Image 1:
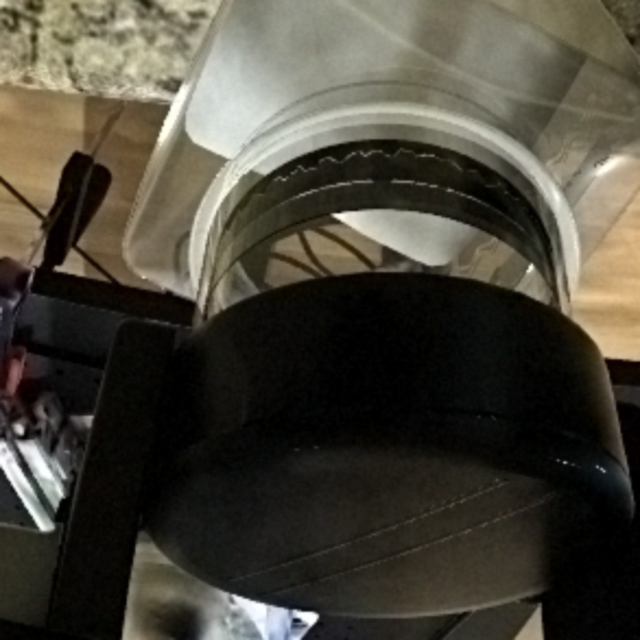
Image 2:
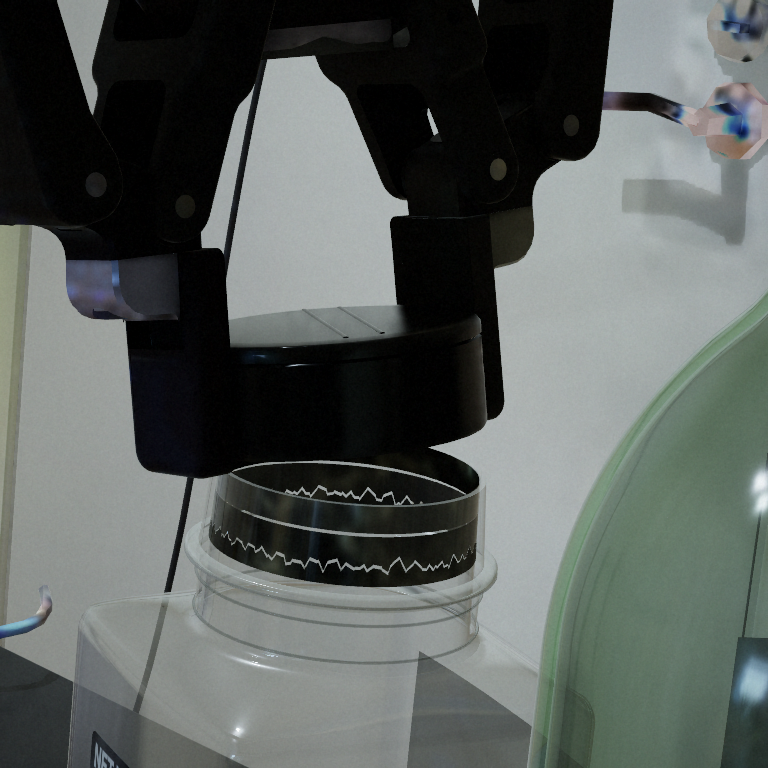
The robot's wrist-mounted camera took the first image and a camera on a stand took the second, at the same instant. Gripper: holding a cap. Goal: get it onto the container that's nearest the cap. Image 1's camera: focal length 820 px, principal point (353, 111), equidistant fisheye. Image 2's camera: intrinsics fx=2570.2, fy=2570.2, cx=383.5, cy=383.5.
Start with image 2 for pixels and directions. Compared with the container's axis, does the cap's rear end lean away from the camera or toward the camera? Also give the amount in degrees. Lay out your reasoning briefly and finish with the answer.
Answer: Leading end at (332, 433)
10 mm back along its center line: (328, 377)
If it were straight, that would be at (337, 378)
The difference has a component of 1.2 px away from the camera
At about 1.32 px/mm, that's 1.2 / 1.32 = 0.9 mm
Its rear end leans asin(0.9 / 10) = 5° that way, so its leading end points toward the camera
So: away, 5 degrees

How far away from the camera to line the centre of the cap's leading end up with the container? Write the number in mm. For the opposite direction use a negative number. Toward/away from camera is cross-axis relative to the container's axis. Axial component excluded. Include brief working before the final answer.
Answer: Image 2: leading end at (332, 433), container at (350, 466)
Image 1: leading end at (387, 410), container at (383, 359)
Let g be the gap along the axis, d the offset away from image 2's camera, and s the offset to the right in image 2
s ≈ -3.6 mm
In image 2 it looks 5.5 mm out along the axis: 0.96 g + 0.26 d = 5.5
In image 1 it looks 0.6 mm across the axis (right is positive): -0.83 d - 0.56 s = 0.6
Solving: g = 5.3 mm, d = 1.7 mm
So: -1.7

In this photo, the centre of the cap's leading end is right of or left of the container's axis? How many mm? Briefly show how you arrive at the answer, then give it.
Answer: Leading end at (332, 433), container at (350, 466)
Gap along the axis ≈ 5.3 mm
Pushed straight on, it lands at (329, 462)
Its miss has a component of 20.4 px left
Scale that way ≈ 5.67 px/mm
Offset = 20.4 / 5.67 = 3.6 mm
So: left, 3.6 mm

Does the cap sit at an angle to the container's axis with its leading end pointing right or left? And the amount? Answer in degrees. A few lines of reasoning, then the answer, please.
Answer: Leading end at (332, 433)
10 mm back along its center line: (328, 377)
If it were straight, that would be at (337, 378)
The difference has a component of 9.4 px left
At about 5.7 px/mm, that's 9.4 / 5.7 = 1.6 mm
Its rear end leans asin(1.6 / 10) = 9° that way, so its leading end points right
So: right, 9 degrees
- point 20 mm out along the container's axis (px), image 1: (380, 485)
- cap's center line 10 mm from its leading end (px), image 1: (387, 481)
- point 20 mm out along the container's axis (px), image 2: (360, 356)
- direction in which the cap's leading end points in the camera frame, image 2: [0.07, 0.99, 0.15]
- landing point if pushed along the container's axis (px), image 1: (387, 380)

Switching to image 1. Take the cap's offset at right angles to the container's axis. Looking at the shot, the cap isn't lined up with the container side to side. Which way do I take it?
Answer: Left

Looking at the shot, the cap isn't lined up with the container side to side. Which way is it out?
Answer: Right
